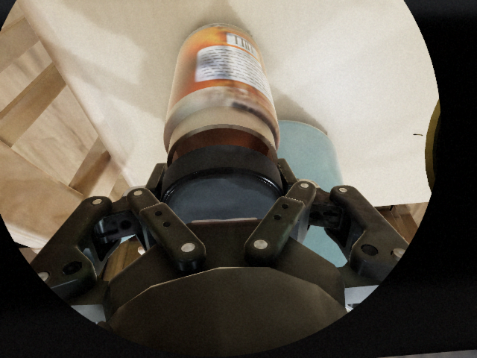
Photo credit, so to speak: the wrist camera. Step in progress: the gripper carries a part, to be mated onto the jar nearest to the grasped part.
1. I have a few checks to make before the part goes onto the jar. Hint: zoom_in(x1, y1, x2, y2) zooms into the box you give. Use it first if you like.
zoom_in(120, 90, 310, 280)
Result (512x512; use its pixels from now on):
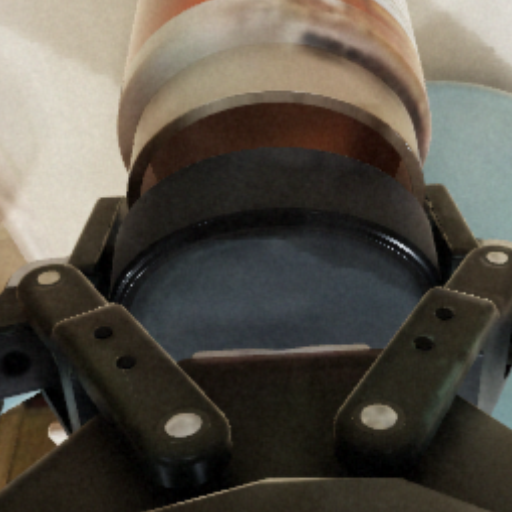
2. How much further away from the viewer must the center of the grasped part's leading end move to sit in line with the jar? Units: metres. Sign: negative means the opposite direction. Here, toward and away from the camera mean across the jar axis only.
-0.0150
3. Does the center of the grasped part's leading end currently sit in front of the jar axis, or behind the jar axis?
Behind
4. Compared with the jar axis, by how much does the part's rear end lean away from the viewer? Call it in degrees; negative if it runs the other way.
0
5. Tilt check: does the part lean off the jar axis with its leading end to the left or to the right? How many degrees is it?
1 degree left
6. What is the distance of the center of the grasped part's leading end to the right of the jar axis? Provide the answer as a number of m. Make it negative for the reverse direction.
-0.0006
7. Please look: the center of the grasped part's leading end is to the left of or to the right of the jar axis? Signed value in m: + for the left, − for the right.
0.0006
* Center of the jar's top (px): [278, 209]
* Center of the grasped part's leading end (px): [276, 263]
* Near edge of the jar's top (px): [275, 89]
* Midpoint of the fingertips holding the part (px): [274, 209]
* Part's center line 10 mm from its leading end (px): [278, 297]
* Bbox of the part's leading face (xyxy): [115, 145, 431, 347]
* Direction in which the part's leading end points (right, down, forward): [-0.07, -0.76, 0.64]
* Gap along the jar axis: 0.0031 m
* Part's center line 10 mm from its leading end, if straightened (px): [277, 297]
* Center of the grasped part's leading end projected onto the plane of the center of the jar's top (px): [276, 252]
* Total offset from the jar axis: 0.0150 m
